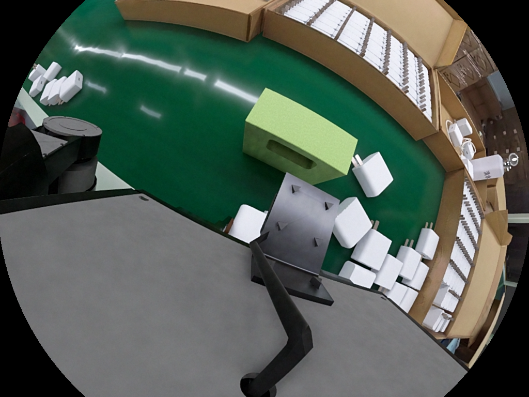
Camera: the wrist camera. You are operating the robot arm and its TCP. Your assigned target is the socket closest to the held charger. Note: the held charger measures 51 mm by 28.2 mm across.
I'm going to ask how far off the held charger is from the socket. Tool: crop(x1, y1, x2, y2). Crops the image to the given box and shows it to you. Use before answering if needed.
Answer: crop(180, 100, 350, 270)
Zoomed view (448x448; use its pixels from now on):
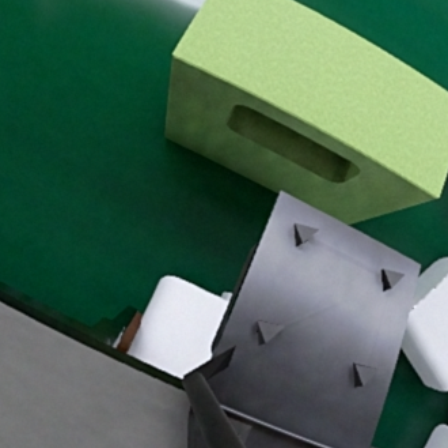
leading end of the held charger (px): (223, 313)
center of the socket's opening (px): (291, 146)
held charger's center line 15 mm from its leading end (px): (207, 351)
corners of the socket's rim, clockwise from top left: (235, 99), (366, 170), (337, 185), (222, 126)
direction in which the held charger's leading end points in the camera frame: [0.36, -0.83, 0.43]
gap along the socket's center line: 65.8 mm
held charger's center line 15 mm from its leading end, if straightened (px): (205, 351)
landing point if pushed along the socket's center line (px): (295, 155)

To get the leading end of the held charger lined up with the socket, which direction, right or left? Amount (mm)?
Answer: left, 3.0 mm

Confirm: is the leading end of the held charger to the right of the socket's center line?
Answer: yes

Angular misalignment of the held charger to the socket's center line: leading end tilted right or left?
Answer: left

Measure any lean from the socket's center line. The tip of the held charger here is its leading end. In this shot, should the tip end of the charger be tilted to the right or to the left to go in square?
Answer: It should be tilted to the right.

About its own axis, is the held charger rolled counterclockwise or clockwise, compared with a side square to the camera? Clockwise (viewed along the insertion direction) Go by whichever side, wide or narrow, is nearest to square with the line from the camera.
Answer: clockwise

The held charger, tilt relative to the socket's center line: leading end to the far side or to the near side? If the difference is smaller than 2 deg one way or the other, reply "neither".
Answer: far side

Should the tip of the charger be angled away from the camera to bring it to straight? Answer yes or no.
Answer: no

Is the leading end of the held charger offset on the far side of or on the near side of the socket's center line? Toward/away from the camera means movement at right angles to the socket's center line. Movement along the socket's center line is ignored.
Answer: far side

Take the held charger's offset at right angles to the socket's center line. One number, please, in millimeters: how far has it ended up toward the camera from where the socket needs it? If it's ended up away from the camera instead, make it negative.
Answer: -7.0 mm
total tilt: 20 deg
